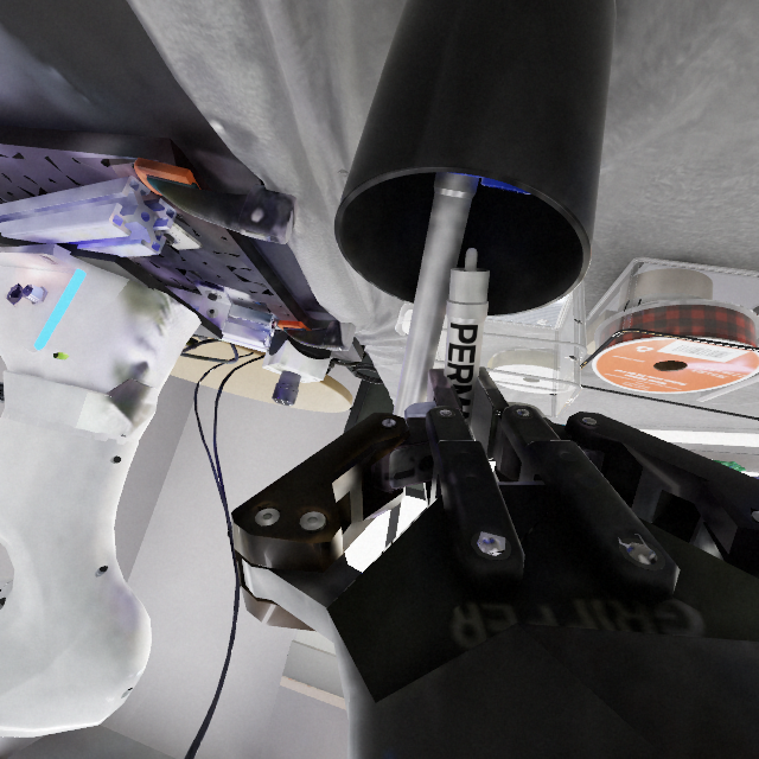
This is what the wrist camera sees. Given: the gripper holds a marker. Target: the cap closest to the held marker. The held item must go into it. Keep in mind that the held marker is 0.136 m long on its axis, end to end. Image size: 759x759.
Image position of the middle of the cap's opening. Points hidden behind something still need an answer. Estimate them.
(505, 189)

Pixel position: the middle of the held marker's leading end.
(472, 247)

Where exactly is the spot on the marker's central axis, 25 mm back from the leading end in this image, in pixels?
(466, 317)

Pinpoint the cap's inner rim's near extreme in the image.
(506, 189)

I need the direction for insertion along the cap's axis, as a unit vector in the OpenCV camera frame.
[0.18, -0.88, -0.44]

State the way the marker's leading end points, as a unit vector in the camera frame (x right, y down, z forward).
[0.01, -0.93, -0.37]

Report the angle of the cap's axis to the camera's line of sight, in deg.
88

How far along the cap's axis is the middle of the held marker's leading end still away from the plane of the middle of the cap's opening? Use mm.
20.3 mm

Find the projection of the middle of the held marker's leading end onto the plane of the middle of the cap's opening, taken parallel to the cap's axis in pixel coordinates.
(489, 185)

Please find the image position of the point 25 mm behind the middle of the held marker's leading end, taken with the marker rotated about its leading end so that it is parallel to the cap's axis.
(453, 314)

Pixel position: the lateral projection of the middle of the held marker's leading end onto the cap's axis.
(488, 248)

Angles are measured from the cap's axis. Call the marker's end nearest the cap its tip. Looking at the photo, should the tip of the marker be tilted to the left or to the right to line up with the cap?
To the right.

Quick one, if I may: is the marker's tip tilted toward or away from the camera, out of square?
Away

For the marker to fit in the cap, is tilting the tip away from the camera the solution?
No

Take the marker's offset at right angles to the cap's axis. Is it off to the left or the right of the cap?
left

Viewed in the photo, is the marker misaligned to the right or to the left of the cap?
Left

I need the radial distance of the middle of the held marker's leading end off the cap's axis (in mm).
11.4
